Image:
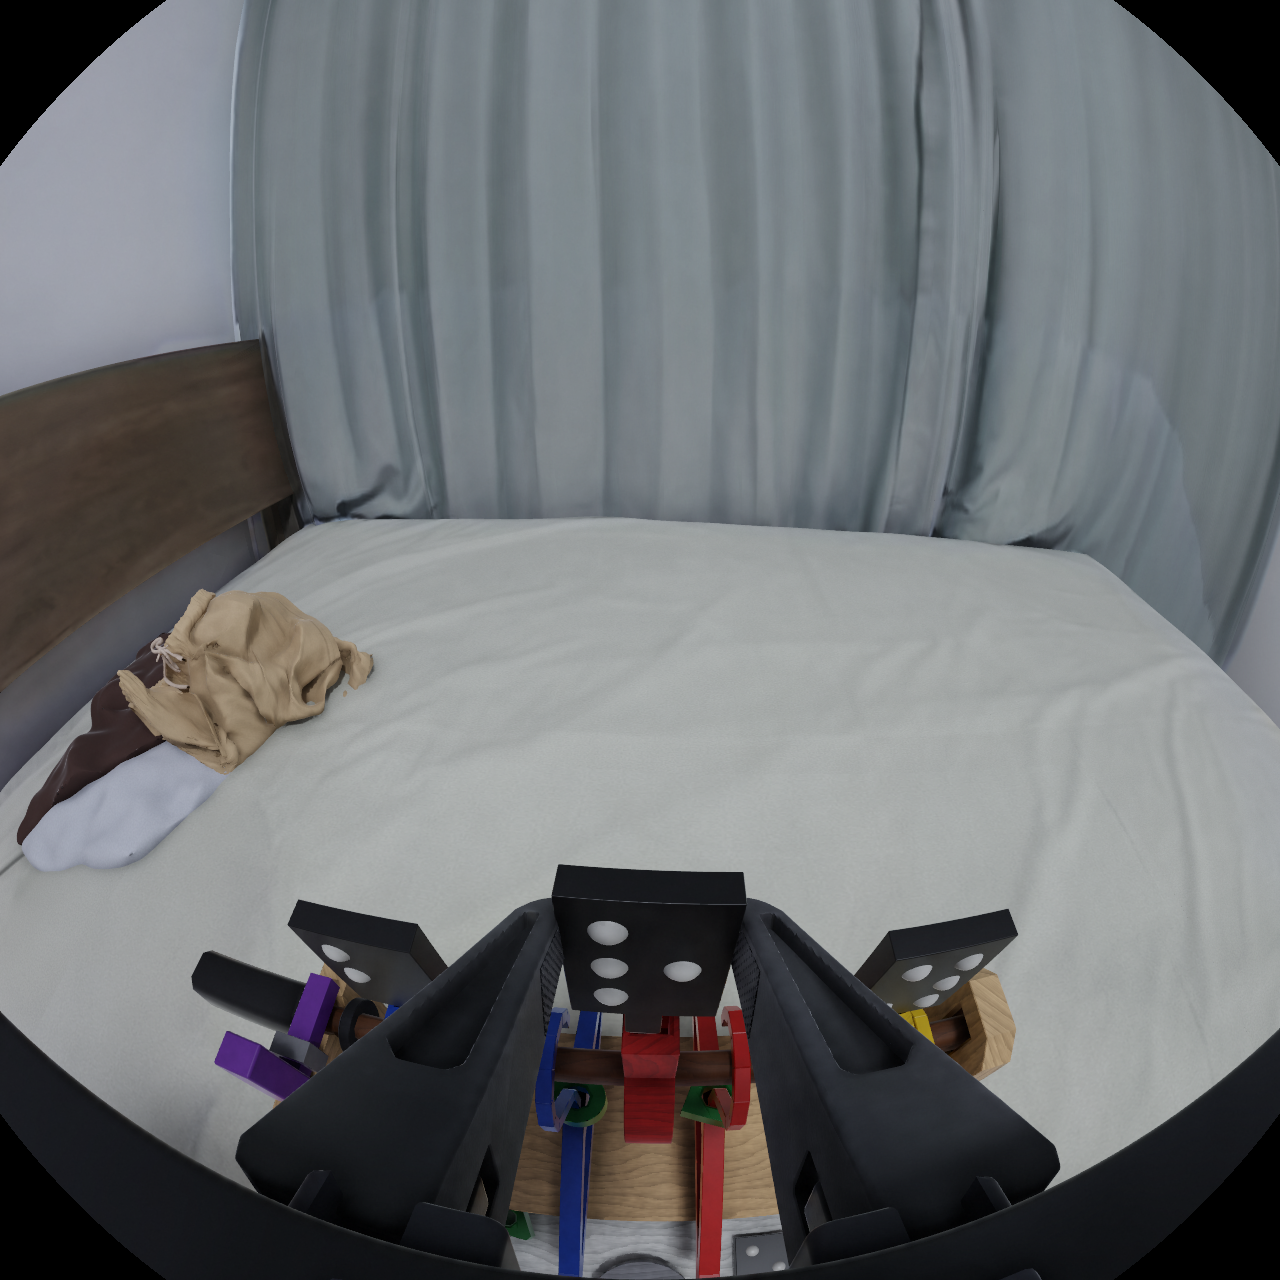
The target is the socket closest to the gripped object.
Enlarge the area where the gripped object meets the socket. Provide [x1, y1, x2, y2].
[580, 960, 700, 1080]
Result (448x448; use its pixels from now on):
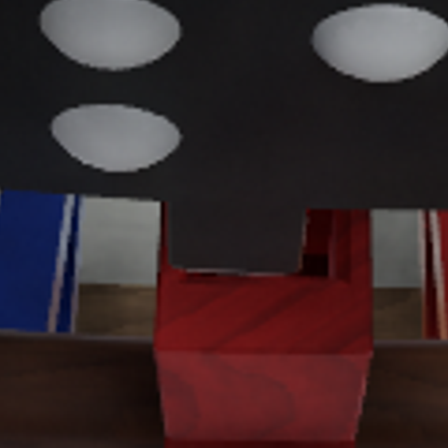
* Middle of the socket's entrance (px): [265, 231]
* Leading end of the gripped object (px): [235, 253]
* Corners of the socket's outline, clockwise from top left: [191, 184], [341, 186], [342, 279], [187, 277]
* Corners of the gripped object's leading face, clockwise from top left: [180, 223], [293, 228], [290, 283], [176, 278]
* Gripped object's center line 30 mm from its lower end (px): [246, 32]
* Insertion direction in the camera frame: [0.01, 0.86, 0.50]
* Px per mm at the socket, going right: 15.2
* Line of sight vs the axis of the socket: 20°
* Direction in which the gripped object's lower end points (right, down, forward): [-0.01, 0.90, 0.44]
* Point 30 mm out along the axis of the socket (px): [269, 55]
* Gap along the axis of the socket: 8 mm
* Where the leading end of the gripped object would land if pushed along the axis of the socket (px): [235, 290]
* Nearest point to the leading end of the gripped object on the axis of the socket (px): [266, 192]

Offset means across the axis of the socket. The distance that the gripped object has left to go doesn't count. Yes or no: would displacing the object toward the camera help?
No

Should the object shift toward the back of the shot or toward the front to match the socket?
Toward the back

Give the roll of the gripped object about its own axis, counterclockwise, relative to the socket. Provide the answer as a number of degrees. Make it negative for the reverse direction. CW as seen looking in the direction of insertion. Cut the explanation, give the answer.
-1

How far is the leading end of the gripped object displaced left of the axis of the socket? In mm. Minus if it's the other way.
2

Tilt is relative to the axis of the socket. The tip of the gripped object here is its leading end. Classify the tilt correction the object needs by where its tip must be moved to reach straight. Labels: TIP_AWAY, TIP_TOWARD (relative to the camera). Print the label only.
TIP_AWAY

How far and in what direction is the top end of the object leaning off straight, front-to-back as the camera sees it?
4° away from the camera
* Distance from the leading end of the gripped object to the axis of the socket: 5 mm
